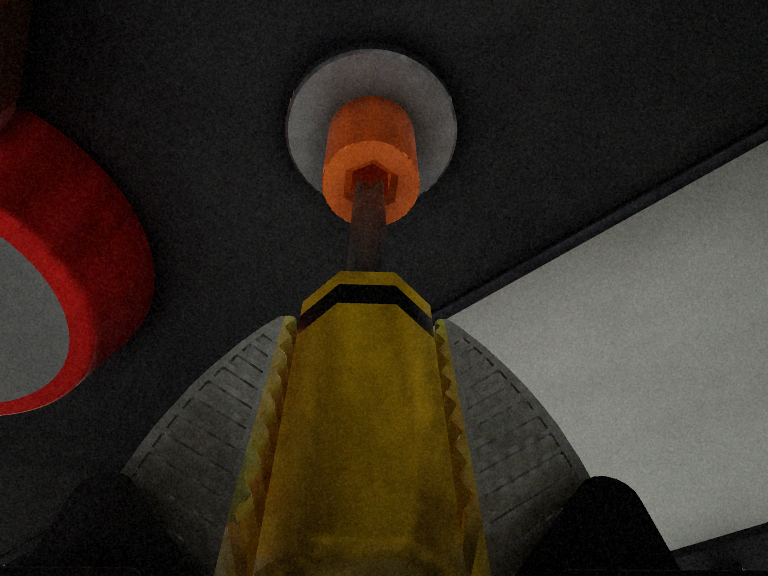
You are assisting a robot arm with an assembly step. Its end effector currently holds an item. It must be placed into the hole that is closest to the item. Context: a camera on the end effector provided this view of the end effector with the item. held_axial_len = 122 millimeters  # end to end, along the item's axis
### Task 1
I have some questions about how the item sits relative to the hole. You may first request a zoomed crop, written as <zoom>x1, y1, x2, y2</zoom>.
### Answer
<zoom>310, 120, 440, 250</zoom>
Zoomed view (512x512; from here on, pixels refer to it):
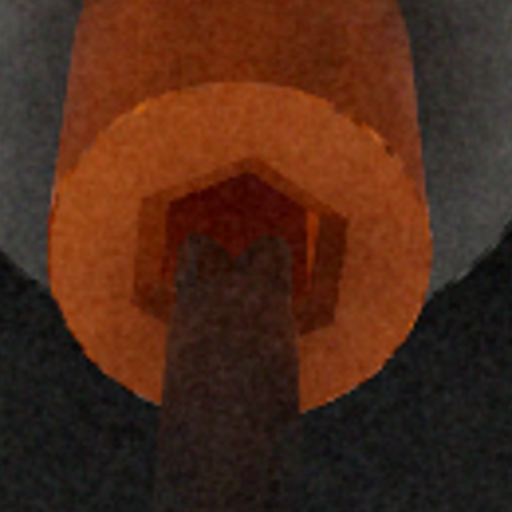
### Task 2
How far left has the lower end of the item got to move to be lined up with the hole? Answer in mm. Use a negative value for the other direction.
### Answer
-0.4
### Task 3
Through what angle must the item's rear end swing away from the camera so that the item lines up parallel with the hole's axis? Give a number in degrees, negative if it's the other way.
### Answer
7
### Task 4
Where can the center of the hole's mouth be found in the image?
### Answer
[239, 262]
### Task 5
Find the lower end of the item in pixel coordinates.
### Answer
[233, 276]
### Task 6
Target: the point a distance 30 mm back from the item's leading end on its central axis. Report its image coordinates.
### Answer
[229, 470]
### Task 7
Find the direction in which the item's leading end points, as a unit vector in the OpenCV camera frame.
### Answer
[-0.01, -0.53, 0.85]
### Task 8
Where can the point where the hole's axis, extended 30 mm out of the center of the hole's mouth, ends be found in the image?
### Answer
[236, 503]
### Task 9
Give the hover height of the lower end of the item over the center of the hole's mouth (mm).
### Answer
1.9 mm
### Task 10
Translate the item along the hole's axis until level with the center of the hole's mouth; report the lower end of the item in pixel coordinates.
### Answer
[233, 263]
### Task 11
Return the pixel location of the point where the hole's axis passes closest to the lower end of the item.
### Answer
[239, 275]
